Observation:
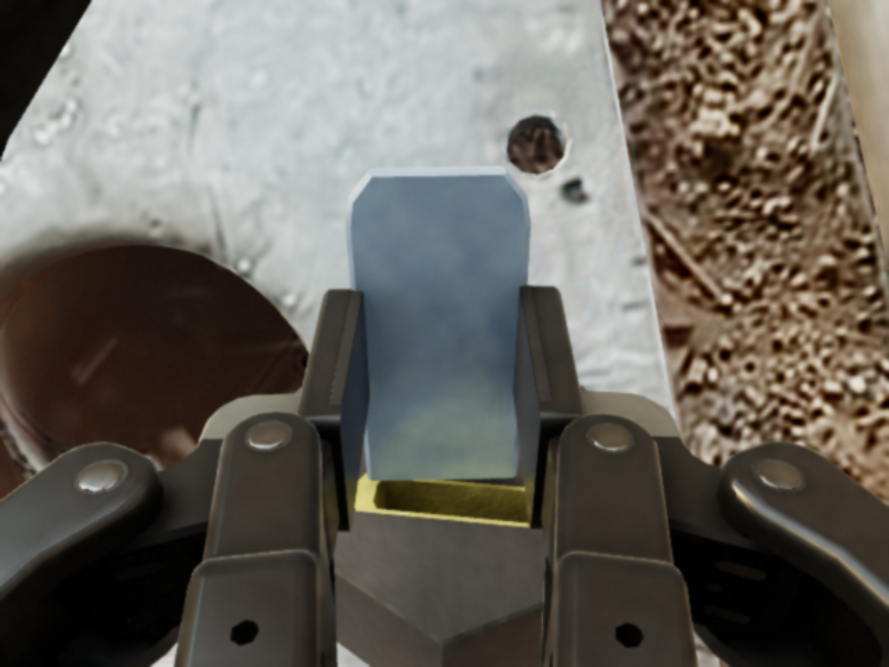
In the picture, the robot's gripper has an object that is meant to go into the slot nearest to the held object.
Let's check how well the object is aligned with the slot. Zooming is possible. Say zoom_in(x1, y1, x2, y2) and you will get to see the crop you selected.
zoom_in(270, 170, 760, 660)
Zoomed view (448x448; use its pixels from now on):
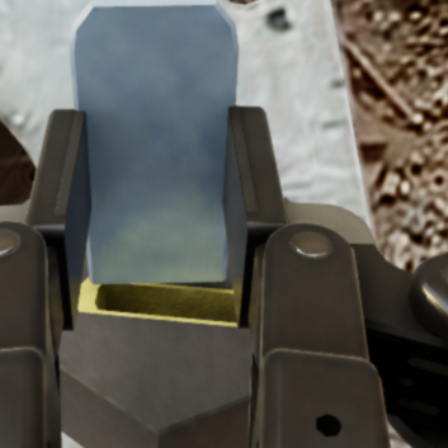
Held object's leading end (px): (157, 276)
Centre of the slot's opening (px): (174, 302)
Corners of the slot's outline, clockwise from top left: (99, 281), (253, 295), (253, 324), (92, 309)
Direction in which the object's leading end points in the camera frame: [0.01, 0.85, 0.53]
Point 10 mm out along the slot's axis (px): (175, 269)
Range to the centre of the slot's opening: 15.4 cm
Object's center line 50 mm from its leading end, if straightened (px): (161, 76)
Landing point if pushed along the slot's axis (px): (157, 287)
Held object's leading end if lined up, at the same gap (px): (174, 291)
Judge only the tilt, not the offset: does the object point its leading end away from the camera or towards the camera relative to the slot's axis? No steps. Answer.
Towards
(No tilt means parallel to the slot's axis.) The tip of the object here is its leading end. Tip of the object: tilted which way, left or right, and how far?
1.6° to the right
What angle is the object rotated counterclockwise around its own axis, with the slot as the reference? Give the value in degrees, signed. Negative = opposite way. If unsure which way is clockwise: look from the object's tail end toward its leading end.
7.3
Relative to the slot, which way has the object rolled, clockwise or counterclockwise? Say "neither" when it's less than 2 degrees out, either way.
Counterclockwise
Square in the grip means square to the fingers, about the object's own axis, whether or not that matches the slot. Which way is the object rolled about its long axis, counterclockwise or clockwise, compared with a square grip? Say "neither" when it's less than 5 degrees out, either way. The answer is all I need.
neither
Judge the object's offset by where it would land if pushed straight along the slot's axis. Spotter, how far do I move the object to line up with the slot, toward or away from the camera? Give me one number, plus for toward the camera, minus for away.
+4.2 mm
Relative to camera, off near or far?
Far
